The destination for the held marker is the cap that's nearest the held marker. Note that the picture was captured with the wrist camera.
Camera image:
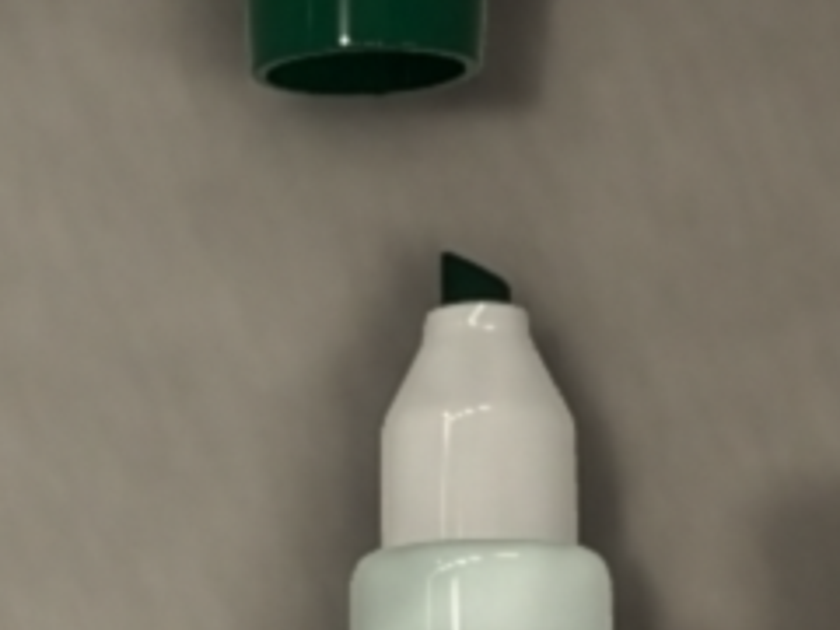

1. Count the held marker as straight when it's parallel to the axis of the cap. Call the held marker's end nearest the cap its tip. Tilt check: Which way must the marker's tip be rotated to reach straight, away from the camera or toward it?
The tip must be rotated 8° toward the camera.
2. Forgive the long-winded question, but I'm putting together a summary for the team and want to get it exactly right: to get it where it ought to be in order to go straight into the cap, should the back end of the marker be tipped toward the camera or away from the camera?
Away
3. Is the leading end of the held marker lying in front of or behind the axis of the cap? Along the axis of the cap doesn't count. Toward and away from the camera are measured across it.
behind
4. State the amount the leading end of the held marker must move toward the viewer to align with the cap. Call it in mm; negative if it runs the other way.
6.2
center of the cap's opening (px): [365, 73]
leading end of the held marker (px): [461, 250]
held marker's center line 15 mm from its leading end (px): [463, 462]
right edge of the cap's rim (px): [467, 68]
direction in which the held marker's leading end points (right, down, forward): [0.01, -0.99, 0.13]
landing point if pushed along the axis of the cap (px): [460, 88]
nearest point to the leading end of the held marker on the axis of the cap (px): [365, 239]
